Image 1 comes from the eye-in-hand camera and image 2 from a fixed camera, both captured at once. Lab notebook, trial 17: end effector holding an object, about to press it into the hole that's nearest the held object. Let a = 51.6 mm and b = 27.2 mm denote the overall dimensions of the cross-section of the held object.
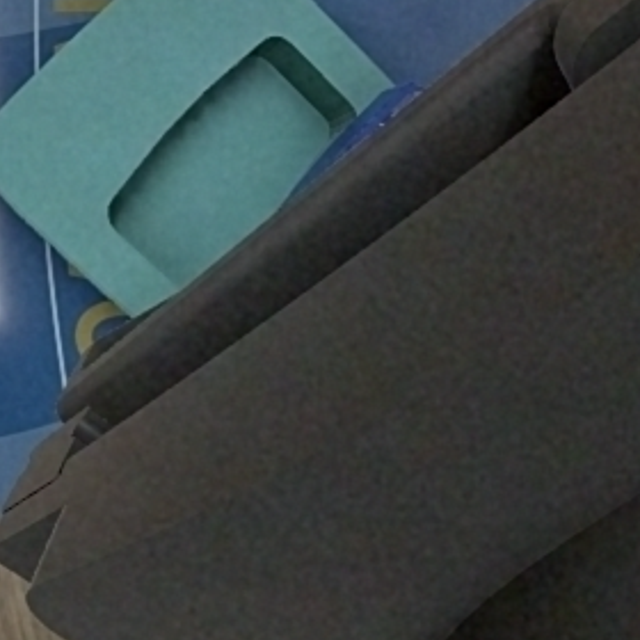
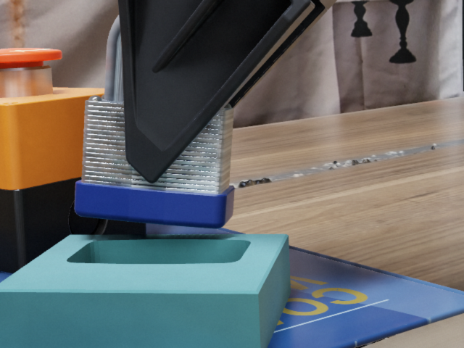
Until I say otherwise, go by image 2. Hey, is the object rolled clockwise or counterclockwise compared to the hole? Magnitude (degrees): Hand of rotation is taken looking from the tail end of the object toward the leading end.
counterclockwise, 2°
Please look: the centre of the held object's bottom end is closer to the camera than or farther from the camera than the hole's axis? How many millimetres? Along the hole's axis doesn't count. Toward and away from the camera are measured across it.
farther, 25.1 mm
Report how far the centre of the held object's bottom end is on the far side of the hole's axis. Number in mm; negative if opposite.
25.1
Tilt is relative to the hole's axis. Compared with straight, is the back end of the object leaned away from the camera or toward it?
Away from the camera
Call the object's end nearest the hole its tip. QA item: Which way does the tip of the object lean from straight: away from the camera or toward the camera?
The tip leans 2° toward the camera.
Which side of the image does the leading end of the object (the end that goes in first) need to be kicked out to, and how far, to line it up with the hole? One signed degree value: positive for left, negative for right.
-7°
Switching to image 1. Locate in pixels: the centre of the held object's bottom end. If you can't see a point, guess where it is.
(353, 210)
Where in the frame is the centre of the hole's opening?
(239, 162)
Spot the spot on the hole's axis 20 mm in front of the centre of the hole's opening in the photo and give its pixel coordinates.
(268, 148)
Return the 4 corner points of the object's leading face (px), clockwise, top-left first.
(383, 78), (463, 162), (322, 344), (227, 265)
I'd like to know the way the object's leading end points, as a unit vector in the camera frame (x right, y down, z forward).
[-0.39, 0.01, 0.92]
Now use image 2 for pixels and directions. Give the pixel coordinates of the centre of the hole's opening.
(160, 251)
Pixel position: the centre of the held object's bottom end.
(154, 217)
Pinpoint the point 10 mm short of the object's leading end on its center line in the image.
(156, 189)
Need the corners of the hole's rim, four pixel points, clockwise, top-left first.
(60, 263), (93, 239), (253, 239), (237, 264)
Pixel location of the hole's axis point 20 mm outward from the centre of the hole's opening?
(156, 189)
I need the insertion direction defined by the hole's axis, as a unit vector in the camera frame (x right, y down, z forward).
[0.05, 0.98, 0.17]
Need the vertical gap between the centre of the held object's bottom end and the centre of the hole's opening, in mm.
5.4 mm
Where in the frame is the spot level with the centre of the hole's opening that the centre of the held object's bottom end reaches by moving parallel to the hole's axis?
(155, 233)
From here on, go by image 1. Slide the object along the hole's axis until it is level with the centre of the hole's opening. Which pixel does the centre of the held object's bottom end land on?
(343, 212)
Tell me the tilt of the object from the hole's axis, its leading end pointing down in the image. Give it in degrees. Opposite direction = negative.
-6
